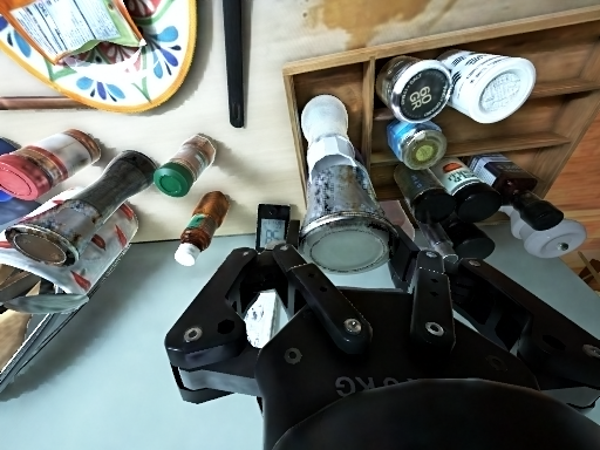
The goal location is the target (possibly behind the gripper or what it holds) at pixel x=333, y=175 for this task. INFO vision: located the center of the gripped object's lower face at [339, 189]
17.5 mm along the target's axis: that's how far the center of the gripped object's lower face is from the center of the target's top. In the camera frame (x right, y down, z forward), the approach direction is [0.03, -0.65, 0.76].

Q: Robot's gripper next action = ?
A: Swing the gripped object's rear end 2 degrees right and 9 degrees to the near side, pivoting on its leading end. Move the gripped object 3.0 mm left and 3.7 mm to the near side. Then slide it straight on.

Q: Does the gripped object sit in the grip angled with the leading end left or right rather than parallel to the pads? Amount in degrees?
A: 0 degrees
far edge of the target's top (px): [336, 195]
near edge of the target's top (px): [329, 152]
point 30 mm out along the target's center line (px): [336, 194]
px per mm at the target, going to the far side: 1.0
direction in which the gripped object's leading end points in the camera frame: [0.04, -0.76, 0.65]
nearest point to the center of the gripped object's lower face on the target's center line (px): [334, 186]
